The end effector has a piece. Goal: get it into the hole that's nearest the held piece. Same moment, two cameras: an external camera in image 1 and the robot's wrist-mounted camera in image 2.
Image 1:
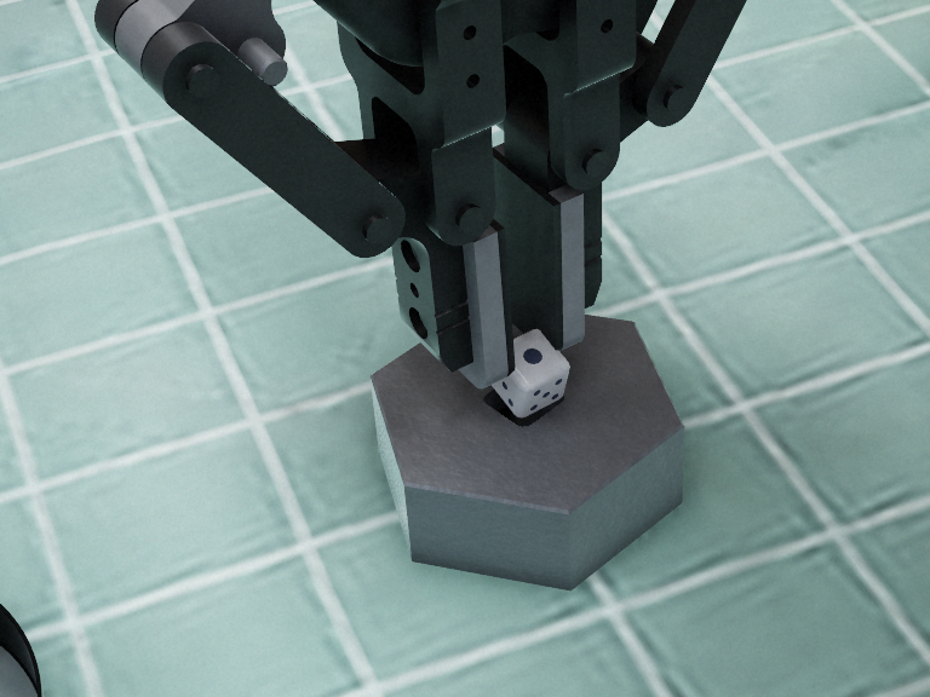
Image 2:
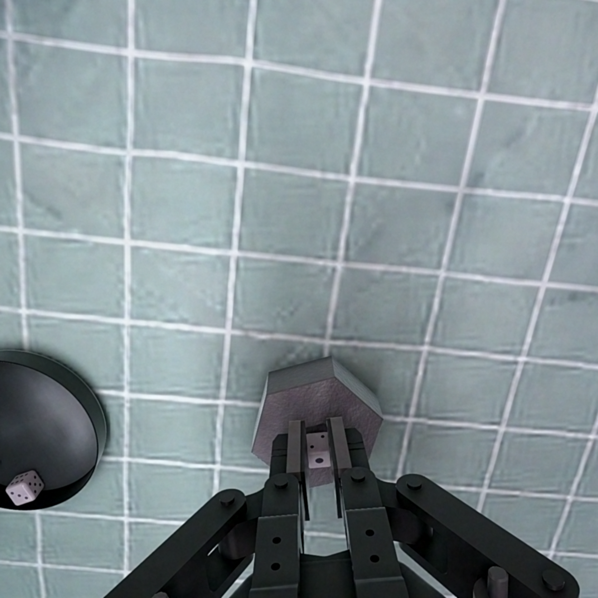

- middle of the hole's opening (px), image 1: (524, 398)
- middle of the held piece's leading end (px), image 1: (525, 390)
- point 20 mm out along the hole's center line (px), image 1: (520, 321)
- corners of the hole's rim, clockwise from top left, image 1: (479, 399), (524, 368), (568, 397), (524, 429)
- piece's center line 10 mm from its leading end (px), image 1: (531, 360)
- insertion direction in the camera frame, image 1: [0.05, 0.74, 0.67]
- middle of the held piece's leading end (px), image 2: (317, 439)
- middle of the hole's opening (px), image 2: (316, 436)
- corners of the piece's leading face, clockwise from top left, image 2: (304, 432), (329, 430), (330, 446), (306, 449)
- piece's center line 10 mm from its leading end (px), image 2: (319, 457)
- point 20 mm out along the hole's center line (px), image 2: (318, 464)
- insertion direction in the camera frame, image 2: [-0.01, -0.32, 0.95]
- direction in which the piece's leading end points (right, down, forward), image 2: [-0.04, -0.56, 0.83]
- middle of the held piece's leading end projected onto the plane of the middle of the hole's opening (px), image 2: (317, 437)
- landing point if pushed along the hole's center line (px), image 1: (525, 398)
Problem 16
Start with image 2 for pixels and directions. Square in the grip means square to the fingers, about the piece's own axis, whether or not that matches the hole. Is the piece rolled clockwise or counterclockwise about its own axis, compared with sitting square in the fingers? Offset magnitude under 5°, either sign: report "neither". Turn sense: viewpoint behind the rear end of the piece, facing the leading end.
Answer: neither
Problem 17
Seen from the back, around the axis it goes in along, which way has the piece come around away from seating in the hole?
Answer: Clockwise
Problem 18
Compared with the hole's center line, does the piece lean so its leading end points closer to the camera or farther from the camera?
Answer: closer
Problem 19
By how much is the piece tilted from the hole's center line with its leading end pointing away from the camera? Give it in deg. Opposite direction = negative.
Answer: -15
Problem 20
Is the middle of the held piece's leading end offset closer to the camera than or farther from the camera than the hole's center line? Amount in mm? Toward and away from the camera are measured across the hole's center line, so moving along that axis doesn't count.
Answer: 0 mm
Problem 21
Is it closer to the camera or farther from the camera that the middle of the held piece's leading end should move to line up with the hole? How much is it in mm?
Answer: 0 mm
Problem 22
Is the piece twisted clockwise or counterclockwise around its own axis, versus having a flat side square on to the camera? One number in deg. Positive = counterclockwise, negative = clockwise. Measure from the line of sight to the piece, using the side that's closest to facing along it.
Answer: 2
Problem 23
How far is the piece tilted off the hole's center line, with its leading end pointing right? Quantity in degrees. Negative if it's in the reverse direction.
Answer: 0
